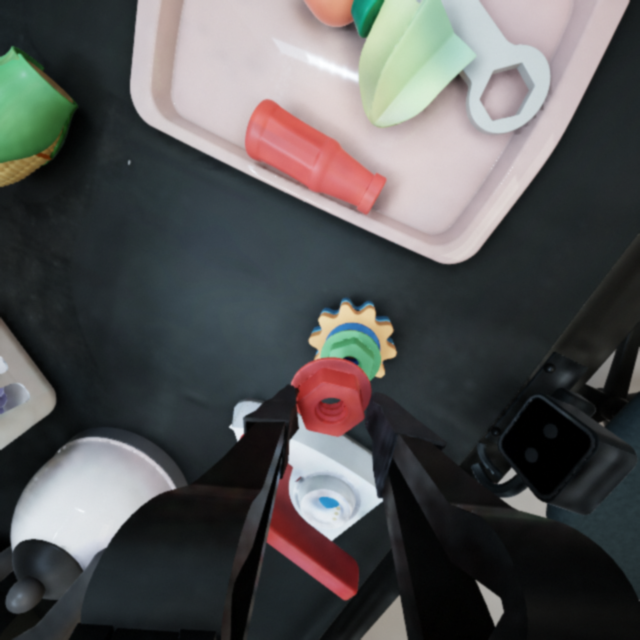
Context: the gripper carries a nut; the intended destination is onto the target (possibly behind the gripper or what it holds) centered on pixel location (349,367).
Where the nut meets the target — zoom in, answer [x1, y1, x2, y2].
[250, 310, 390, 450]
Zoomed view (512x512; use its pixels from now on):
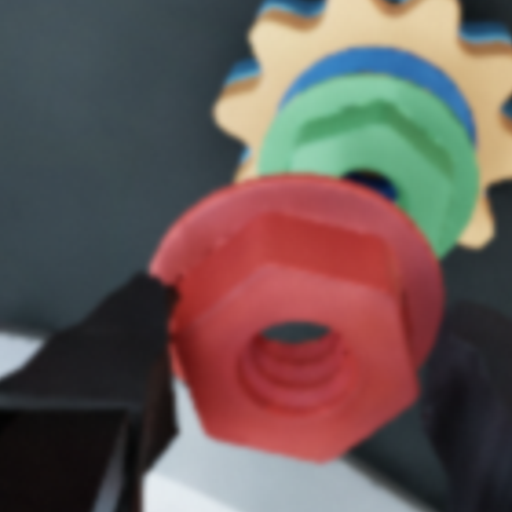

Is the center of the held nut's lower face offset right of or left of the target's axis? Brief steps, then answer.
Leading end at (294, 297), target at (365, 210)
Gap along the axis ≈ 32.2 mm
Pushed straight on, it lands at (314, 185)
Its miss has a component of 53.6 px left
Scale that way ≈ 6.91 px/mm
Offset = 53.6 / 6.91 = 7.8 mm
=> left

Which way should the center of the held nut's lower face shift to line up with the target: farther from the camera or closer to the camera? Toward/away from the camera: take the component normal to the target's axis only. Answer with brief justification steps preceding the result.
Leading end at (294, 297), target at (365, 210)
Gap along the axis ≈ 32.2 mm
Pushed straight on, it lands at (314, 185)
Its miss has a component of 18.1 px closer to the camera
Scale that way ≈ 6.32 px/mm
Offset = 18.1 / 6.32 = 2.9 mm
=> farther

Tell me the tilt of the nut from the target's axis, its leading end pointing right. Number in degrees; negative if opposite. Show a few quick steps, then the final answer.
Leading end at (294, 297)
10 mm back along its center line: (296, 354)
If it were straight, that would be at (286, 344)
The difference has a component of 11.8 px right
At about 9.26 px/mm, that's 11.8 / 9.26 = 1.3 mm
Its back end leans asin(1.3 / 10) = 7° that way, so its leading end points left
=> -7

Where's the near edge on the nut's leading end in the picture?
(310, 170)

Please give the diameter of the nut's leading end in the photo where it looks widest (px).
294 px

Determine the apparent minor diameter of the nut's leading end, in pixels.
240 px

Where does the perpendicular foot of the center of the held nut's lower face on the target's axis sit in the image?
(357, 328)
